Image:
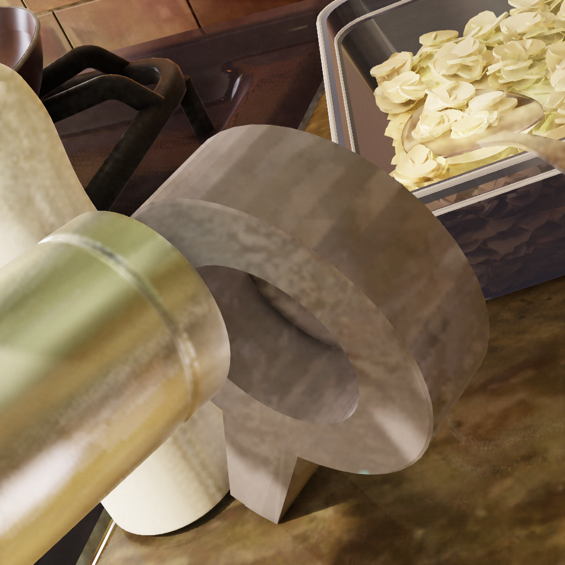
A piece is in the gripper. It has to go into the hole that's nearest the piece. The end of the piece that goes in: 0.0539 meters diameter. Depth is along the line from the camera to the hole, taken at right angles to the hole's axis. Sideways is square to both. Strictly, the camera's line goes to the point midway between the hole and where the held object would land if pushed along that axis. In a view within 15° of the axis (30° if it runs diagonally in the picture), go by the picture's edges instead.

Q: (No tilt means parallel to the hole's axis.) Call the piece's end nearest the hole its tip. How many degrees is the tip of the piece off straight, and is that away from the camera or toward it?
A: 8°, away from the camera
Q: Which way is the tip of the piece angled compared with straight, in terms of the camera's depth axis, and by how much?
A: Away from the camera, 8°
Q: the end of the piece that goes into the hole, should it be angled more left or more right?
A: left
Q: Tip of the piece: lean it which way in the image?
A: Left
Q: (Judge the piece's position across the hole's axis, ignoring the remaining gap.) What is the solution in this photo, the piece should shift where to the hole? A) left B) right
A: B
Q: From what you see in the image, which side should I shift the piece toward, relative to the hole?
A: The right
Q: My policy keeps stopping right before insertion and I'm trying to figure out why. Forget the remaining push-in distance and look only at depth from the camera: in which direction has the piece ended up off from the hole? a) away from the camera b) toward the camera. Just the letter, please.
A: b
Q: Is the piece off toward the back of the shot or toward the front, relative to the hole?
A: Toward the front
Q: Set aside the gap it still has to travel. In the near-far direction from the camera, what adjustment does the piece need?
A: Move it farther from the camera.
